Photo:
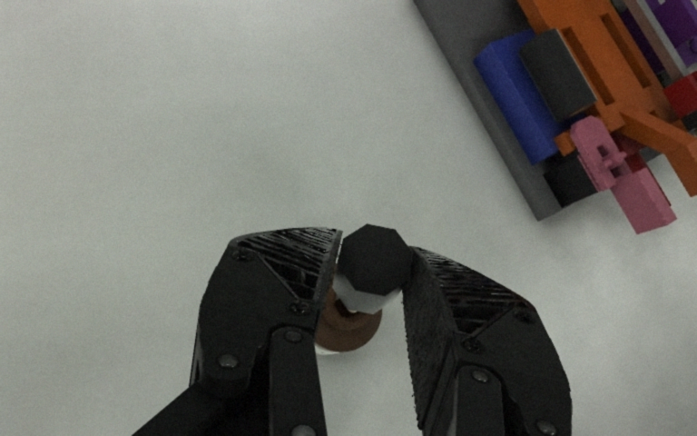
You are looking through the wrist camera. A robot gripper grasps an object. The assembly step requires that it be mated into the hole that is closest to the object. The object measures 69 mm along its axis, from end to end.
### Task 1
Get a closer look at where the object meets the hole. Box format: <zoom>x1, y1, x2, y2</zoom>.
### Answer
<zoom>310, 250, 410, 350</zoom>
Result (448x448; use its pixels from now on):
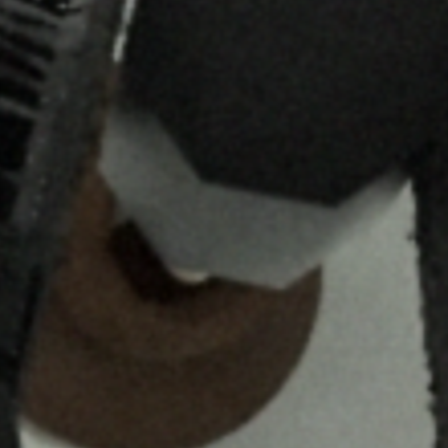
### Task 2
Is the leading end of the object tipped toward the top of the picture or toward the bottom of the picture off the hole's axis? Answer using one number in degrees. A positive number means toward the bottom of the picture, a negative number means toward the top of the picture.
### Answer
9.6
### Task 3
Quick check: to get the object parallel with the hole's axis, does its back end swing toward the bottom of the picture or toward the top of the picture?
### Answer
down
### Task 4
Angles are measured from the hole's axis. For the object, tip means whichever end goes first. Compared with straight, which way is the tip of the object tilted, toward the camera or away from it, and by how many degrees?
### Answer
Away from the camera, 9.2°
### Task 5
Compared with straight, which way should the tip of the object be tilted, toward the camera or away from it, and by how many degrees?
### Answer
Toward the camera, 9.2°
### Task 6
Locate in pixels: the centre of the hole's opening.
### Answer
(181, 236)
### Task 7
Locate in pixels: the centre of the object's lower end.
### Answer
(189, 262)
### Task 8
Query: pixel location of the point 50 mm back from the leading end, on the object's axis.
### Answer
(257, 118)
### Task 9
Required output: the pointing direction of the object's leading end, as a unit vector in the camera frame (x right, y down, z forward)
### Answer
[-0.10, 0.37, 0.92]
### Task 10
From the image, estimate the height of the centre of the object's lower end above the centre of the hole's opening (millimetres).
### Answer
0.8 mm
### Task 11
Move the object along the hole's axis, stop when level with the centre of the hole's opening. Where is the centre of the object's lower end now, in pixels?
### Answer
(186, 263)
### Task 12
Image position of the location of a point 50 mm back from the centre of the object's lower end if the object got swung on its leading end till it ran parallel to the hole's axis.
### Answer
(394, 184)
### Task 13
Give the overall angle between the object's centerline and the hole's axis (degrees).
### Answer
13.3°
